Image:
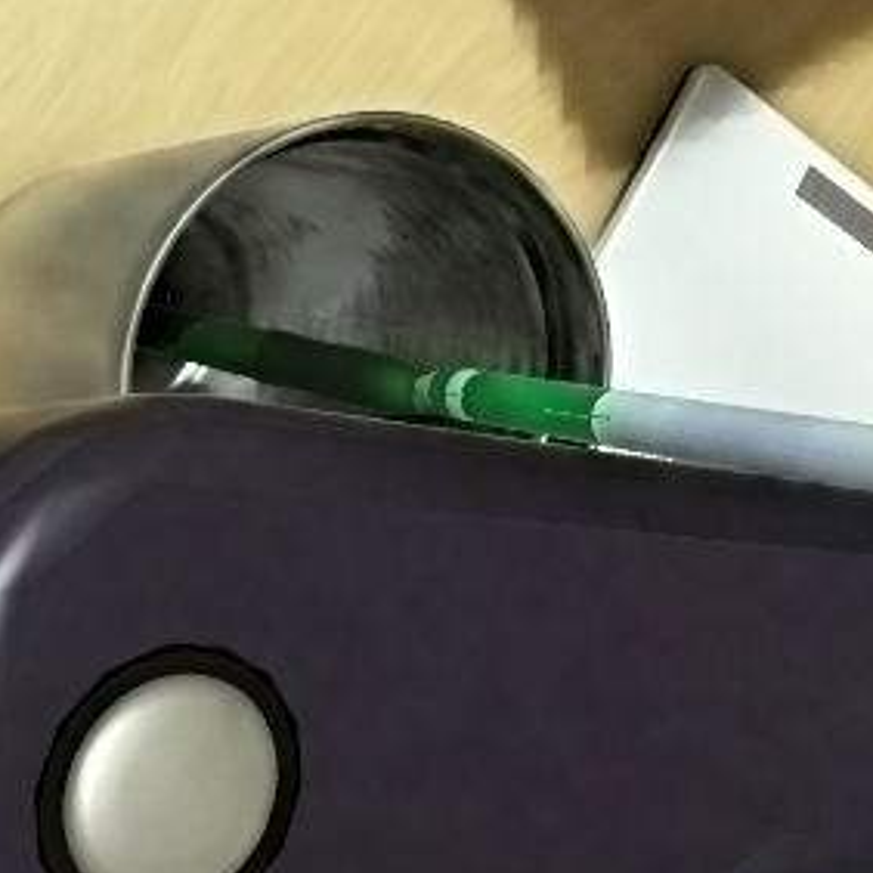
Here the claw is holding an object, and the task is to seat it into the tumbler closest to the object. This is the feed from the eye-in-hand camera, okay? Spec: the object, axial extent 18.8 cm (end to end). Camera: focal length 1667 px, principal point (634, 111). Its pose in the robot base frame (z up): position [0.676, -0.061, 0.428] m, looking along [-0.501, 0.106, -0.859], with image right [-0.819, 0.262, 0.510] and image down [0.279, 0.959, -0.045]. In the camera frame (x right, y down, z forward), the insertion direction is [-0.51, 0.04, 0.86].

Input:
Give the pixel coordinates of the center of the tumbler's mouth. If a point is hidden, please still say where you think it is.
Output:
(385, 374)
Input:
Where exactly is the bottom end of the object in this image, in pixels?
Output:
(413, 385)
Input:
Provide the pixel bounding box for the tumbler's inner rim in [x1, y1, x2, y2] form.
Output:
[131, 123, 603, 631]
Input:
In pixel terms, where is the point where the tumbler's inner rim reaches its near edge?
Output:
(139, 315)
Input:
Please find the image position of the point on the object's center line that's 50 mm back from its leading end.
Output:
(588, 414)
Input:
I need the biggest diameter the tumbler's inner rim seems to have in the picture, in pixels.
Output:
516 px
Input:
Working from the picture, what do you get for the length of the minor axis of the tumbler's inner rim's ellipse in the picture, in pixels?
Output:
463 px
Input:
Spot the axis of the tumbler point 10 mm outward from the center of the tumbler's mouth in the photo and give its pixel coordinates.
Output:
(411, 380)
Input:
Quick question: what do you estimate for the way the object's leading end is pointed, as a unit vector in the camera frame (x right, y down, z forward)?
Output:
[-0.55, 0.06, 0.83]
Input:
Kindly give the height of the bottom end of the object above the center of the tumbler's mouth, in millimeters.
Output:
2.2 mm
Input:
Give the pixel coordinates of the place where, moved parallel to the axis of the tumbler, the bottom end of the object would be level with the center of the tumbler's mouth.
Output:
(408, 384)
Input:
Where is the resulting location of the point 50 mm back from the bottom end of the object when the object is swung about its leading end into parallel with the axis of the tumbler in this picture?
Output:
(571, 424)
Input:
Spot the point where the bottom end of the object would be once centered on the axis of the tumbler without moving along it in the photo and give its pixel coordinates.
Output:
(391, 376)
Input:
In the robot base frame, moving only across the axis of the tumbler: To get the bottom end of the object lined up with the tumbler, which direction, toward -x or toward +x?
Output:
+x
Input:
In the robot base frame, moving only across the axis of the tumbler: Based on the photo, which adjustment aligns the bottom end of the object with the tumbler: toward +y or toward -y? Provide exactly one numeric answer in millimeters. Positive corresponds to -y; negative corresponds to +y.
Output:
2.7
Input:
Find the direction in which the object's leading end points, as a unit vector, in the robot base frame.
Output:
[0.05, 0.01, -1.00]
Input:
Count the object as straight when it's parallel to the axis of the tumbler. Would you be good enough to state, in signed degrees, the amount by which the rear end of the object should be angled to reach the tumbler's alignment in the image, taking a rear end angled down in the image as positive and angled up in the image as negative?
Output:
+1.9°
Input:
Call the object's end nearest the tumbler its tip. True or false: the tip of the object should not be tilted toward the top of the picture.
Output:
False
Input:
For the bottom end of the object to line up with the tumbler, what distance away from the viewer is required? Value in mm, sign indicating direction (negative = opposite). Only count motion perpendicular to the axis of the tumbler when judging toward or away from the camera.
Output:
-4.0
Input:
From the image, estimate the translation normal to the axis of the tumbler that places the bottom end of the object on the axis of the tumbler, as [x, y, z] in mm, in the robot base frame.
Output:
[3.0, -2.7, 0.0]
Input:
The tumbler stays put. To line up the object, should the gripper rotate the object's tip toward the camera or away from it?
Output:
Rotate the tip 2.4° away from the camera.
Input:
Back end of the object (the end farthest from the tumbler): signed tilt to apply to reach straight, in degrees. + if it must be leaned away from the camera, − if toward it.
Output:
-2.4°
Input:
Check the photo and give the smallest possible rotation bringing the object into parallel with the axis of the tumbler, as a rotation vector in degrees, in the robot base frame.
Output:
[0, 3, 0]
